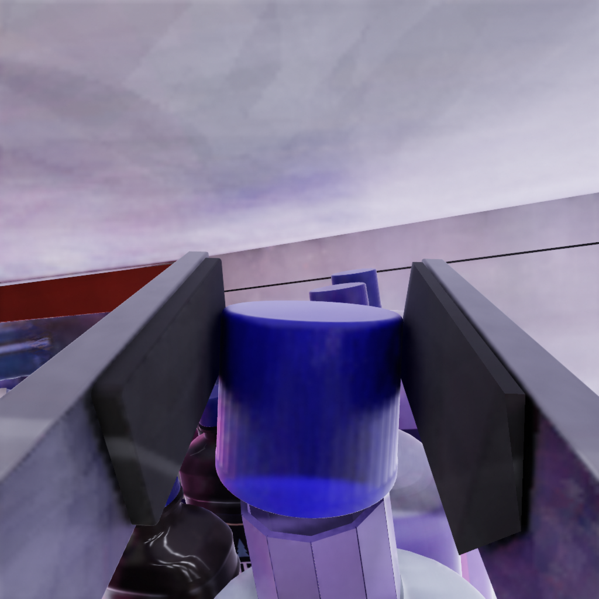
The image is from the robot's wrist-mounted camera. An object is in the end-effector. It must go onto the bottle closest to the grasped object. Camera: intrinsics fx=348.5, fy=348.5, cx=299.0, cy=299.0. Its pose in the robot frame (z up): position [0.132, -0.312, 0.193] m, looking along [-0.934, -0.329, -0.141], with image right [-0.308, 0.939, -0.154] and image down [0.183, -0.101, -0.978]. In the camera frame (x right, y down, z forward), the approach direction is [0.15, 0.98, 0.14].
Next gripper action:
Tilt the object's back end 11° to the left and 2° nearer to the camera, pivoting on its bottom. Then guide it straight on.

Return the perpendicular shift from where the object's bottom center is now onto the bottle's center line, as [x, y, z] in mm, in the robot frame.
[-0.2, 0.3, 0.0]

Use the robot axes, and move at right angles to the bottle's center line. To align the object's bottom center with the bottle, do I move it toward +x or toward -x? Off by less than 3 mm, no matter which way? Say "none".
none

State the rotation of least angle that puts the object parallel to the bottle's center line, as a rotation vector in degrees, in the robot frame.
[9, 6, 0]

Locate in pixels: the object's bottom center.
[305, 455]

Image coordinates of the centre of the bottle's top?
[311, 480]

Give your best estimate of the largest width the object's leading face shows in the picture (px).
182

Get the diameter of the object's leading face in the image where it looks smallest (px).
101

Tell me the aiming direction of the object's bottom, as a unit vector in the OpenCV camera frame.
[-0.04, 1.00, 0.09]

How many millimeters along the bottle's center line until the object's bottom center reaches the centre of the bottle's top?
6.2 mm

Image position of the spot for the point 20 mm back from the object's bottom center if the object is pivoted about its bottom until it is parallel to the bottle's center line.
[291, 370]

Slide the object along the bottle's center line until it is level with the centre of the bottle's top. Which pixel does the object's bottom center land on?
[310, 481]

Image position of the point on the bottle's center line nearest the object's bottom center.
[307, 455]
